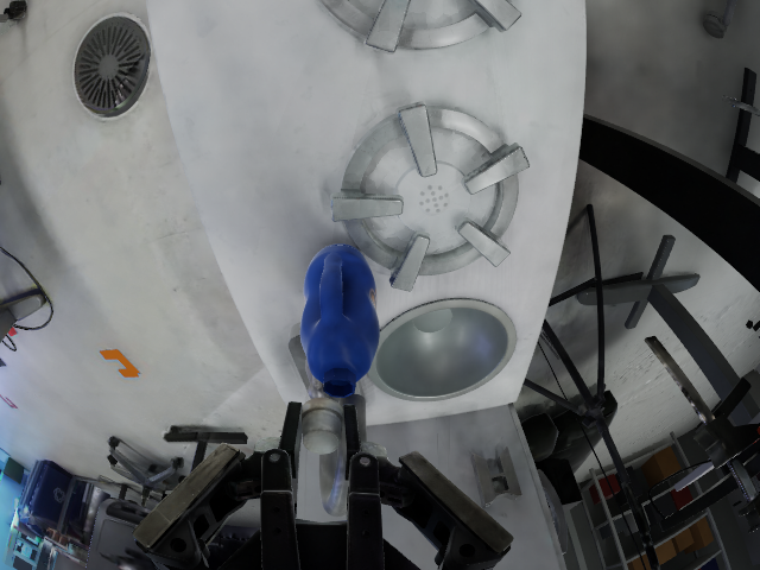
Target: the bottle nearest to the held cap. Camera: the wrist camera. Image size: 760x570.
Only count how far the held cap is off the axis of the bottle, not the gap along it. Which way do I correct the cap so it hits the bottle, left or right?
right
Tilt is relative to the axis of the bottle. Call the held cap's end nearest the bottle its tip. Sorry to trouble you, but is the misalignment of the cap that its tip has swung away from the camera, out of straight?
Yes
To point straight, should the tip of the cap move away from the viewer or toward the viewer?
toward
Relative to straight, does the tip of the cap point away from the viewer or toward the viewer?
away
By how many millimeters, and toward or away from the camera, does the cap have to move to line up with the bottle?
5.1 mm toward the camera.
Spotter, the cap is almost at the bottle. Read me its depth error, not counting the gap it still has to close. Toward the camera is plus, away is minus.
-5.1 mm
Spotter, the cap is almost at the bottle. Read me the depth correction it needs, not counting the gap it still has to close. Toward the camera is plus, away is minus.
+5.1 mm
